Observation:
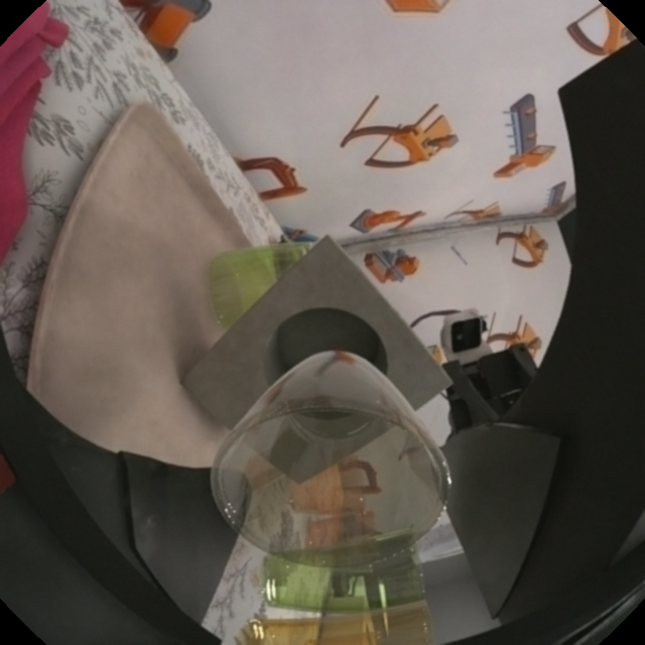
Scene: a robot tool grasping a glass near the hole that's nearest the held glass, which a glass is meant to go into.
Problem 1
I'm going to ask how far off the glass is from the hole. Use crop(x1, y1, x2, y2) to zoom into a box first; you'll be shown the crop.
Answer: crop(170, 160, 550, 540)
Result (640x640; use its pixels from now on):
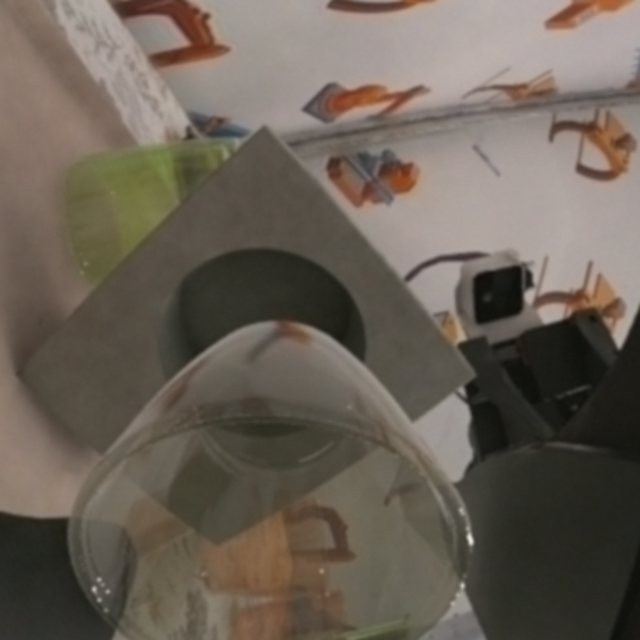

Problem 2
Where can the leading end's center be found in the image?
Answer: (278, 401)

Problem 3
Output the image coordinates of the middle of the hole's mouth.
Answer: (260, 351)

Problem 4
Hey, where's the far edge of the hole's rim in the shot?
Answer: (255, 437)

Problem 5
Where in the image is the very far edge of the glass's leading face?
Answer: (272, 471)

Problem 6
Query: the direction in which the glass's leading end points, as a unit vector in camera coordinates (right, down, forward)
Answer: [0.06, -0.20, 0.98]

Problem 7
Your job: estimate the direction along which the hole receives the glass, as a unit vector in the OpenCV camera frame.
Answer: [0.05, -0.29, 0.96]

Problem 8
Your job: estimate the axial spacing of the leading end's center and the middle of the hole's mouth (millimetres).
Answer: 13.1

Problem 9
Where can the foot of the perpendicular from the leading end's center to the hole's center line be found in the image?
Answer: (258, 369)

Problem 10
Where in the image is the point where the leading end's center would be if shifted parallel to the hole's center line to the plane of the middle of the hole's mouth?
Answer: (278, 381)

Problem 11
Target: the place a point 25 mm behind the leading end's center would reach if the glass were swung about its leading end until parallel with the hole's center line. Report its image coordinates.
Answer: (276, 448)

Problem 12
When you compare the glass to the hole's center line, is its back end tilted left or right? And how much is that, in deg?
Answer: 1° left

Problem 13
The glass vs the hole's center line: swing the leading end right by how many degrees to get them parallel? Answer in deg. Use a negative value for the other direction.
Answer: -1

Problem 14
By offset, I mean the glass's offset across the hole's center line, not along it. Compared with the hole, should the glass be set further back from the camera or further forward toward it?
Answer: Further forward

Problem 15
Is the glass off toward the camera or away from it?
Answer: away

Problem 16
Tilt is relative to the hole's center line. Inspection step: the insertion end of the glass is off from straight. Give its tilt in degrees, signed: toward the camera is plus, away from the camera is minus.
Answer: -6°

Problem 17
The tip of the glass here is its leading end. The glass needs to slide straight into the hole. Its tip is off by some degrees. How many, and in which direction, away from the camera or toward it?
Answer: 6 degrees, away from the camera.

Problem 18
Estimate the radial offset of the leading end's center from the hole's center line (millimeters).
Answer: 12.9
